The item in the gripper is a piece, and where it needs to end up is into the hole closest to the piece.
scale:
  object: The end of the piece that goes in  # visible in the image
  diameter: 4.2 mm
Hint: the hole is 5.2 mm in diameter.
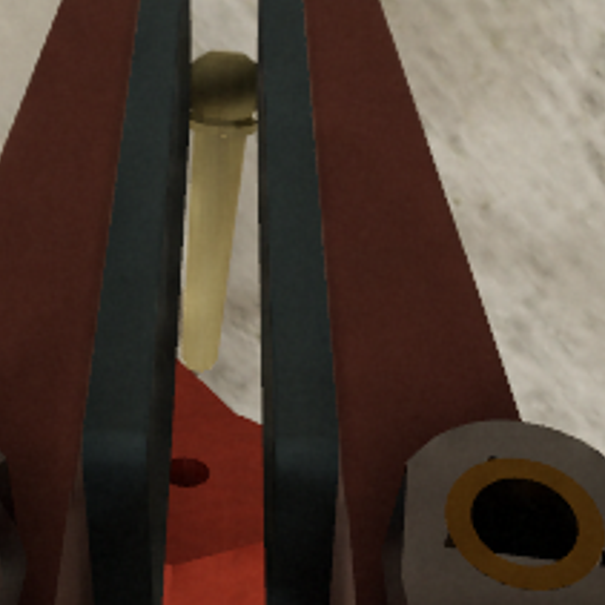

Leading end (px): (198,366)
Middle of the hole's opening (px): (184,472)
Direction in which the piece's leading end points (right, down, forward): [-0.09, 0.98, 0.16]
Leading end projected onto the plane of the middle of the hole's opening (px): (185,508)
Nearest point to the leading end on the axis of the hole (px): (196,335)
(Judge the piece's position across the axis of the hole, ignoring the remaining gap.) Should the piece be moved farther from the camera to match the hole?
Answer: Yes
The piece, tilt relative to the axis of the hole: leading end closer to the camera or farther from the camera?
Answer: Closer
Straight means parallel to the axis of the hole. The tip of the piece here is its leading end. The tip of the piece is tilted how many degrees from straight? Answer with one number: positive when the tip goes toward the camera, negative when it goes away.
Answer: +7°
